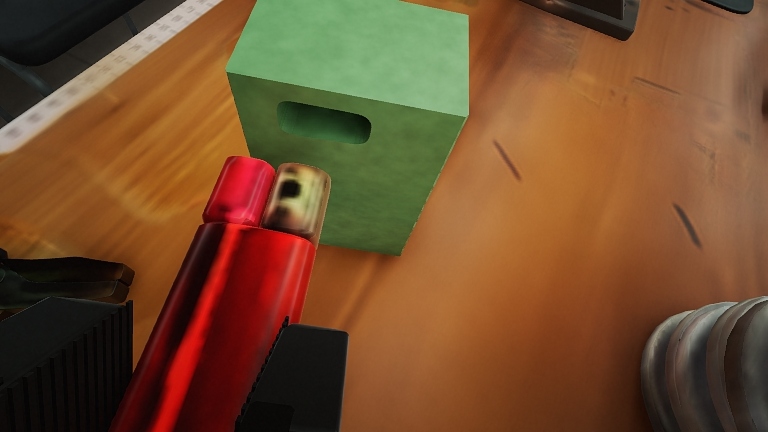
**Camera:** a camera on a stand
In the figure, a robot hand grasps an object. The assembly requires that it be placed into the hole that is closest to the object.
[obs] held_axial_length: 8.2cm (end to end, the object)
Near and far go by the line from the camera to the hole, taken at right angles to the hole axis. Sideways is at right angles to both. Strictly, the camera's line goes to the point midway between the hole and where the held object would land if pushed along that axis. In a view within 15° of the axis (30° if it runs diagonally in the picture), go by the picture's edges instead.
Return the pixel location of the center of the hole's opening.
[324, 124]
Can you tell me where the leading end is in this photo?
[281, 172]
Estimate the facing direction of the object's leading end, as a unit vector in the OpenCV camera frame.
[0.09, -0.82, 0.57]
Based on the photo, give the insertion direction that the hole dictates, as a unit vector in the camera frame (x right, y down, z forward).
[0.11, -0.87, 0.48]
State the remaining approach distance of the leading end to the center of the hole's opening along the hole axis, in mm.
16 mm
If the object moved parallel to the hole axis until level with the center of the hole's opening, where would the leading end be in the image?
[298, 115]
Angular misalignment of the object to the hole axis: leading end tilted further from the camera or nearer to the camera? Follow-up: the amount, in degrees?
6° further
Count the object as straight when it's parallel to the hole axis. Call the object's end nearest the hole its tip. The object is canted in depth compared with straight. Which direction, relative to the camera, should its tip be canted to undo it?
Toward the camera
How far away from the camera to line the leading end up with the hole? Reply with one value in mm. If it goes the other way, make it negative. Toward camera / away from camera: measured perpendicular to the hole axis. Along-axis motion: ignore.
0
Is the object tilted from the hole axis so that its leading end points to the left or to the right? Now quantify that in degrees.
1° right
